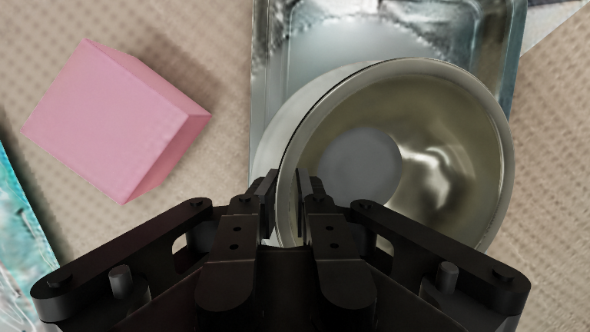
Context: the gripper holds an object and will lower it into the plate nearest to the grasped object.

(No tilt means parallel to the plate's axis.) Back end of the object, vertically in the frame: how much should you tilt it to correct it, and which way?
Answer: 3°, up

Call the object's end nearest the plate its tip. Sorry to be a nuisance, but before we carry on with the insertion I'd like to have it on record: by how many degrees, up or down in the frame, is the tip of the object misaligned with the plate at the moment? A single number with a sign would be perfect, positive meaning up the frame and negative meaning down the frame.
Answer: +3°

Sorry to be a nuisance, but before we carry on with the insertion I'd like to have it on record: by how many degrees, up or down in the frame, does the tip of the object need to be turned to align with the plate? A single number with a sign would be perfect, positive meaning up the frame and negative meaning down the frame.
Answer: -3°

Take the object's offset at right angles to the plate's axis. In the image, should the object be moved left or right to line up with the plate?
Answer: Right

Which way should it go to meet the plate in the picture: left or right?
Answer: Right

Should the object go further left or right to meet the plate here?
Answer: right

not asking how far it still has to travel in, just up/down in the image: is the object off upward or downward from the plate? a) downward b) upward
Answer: b

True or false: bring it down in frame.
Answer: True

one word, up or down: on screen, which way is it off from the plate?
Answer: up

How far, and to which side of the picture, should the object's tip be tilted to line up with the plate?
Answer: 11° to the right
